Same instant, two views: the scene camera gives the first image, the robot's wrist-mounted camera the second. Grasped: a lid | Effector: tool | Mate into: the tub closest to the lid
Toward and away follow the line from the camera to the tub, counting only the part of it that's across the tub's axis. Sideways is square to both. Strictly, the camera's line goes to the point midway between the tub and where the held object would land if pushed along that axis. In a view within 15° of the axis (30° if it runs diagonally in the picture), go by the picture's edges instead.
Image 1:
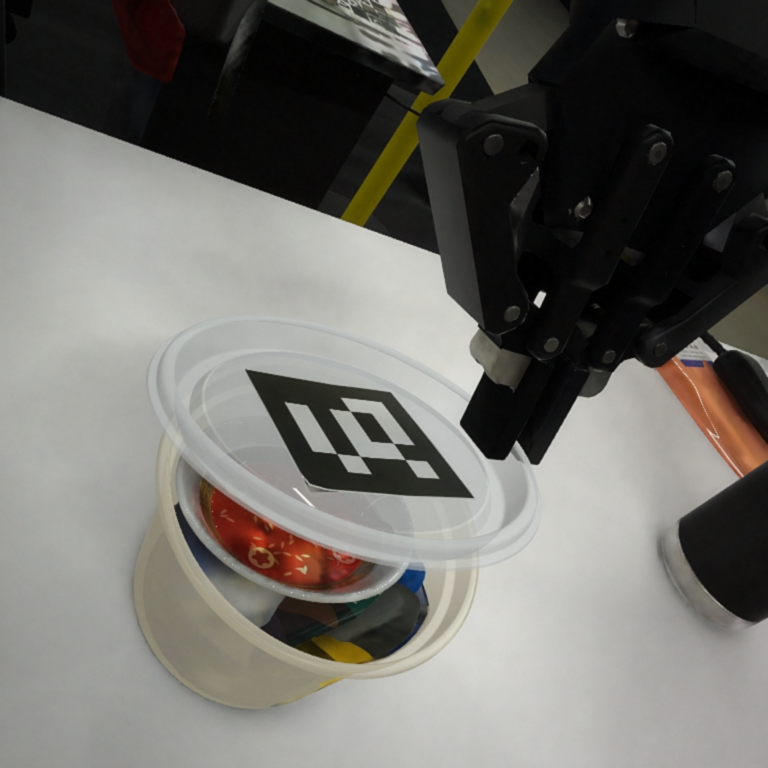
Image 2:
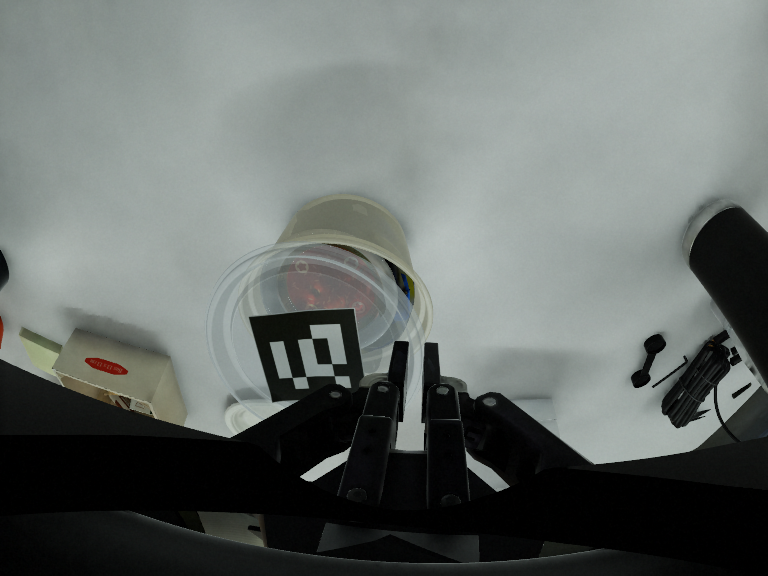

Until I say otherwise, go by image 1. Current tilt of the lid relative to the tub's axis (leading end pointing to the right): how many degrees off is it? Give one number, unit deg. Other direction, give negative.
15
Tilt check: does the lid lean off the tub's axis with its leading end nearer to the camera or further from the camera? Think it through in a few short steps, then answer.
Leading end at (347, 439)
10 mm back along its center line: (359, 412)
If it were straight, that would be at (363, 420)
The difference has a component of 4.4 px further from the camera
At about 2.21 px/mm, that's 4.4 / 2.21 = 2.0 mm
Its rear end leans asin(2.0 / 10) = 12° that way, so its leading end points nearer to the camera
=> nearer
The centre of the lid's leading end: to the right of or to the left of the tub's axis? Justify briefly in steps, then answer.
Leading end at (347, 439), tub at (336, 494)
Gap along the axis ≈ 23.7 mm
Pushed straight in, it lands at (311, 481)
Its miss has a component of 27.1 px to the left
Scale that way ≈ 3.1 px/mm
Offset = 27.1 / 3.1 = 8.7 mm
=> left
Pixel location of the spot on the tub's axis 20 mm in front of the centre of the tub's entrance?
(367, 461)
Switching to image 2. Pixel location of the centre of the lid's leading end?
(311, 348)
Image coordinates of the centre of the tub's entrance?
(333, 321)
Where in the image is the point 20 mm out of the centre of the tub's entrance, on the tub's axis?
(328, 347)
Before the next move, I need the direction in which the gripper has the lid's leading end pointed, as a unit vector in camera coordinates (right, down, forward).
[0.09, -0.39, 0.92]
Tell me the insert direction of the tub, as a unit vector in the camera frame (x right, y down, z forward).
[0.03, -0.67, 0.74]
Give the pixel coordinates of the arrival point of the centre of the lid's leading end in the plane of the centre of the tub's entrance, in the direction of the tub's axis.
(318, 316)
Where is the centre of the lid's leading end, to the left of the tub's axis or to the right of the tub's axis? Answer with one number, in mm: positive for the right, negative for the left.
-9.0
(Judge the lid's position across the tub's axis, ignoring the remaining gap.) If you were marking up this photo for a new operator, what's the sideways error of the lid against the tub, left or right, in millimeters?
Left, 9.0 mm
